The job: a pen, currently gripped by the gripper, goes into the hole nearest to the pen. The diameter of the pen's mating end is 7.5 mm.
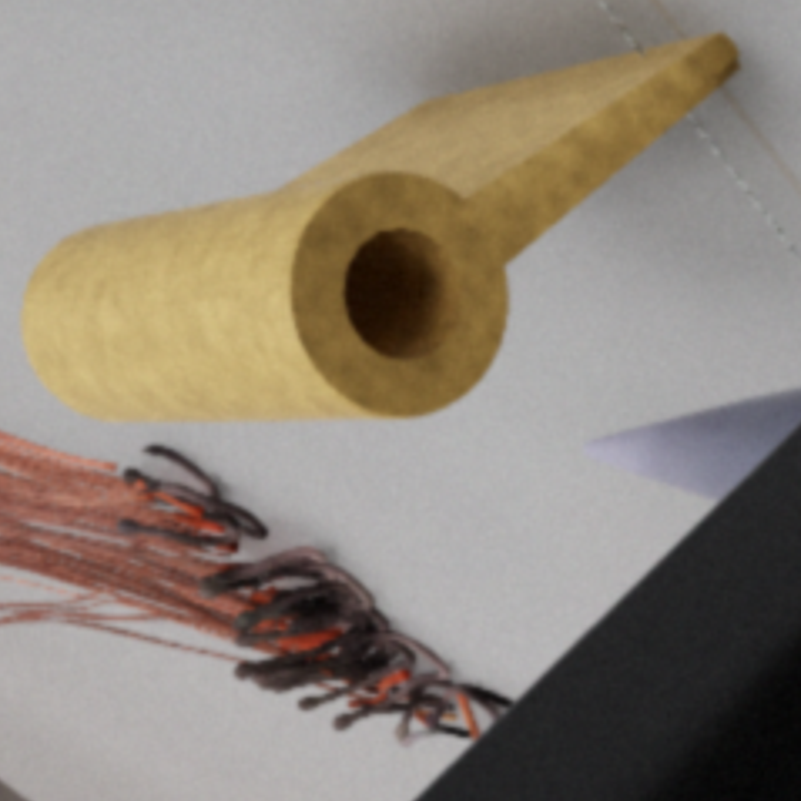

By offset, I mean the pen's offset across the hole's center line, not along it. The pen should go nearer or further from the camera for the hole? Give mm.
Further, 9.0 mm.
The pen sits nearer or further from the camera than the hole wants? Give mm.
Nearer, 9.0 mm.
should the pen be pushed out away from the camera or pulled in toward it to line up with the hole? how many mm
pushed out away from the camera, 9.0 mm
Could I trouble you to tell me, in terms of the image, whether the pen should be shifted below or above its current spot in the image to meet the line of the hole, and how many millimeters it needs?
Above, 8.9 mm
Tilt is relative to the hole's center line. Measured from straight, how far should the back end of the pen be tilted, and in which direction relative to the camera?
3°, toward the camera
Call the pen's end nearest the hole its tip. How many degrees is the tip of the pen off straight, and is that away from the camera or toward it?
3°, toward the camera
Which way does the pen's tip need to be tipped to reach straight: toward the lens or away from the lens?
Away from the lens, by 3°.
